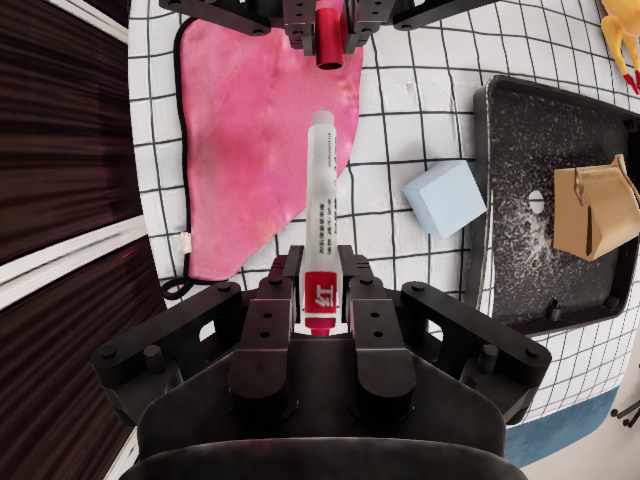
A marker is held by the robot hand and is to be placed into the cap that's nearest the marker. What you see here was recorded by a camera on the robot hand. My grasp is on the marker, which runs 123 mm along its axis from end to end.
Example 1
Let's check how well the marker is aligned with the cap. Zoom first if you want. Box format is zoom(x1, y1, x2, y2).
zoom(250, 40, 390, 180)
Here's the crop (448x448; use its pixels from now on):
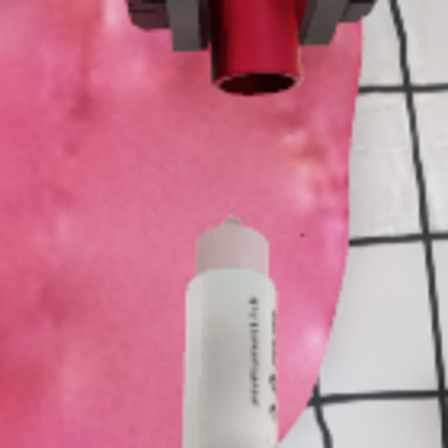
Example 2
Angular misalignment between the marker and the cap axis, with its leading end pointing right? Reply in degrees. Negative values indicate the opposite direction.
+3
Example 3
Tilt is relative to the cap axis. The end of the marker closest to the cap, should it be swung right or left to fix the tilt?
It should be swung left.
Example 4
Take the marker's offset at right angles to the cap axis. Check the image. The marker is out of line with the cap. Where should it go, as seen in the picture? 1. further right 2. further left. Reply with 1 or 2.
1
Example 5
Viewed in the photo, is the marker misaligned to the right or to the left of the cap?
Left
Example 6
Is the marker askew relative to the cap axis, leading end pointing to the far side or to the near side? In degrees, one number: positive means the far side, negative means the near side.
+26
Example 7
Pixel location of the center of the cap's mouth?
(256, 84)
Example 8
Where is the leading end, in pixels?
(232, 217)
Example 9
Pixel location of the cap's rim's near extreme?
(256, 73)
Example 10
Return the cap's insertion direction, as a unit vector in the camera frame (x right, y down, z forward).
[-0.06, -0.97, -0.24]
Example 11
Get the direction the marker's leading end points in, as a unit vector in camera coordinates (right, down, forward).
[0.01, -0.98, 0.22]
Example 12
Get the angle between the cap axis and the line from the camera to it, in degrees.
73°
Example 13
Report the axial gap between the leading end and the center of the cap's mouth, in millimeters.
25.1 mm
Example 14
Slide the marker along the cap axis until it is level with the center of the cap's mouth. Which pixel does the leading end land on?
(222, 85)
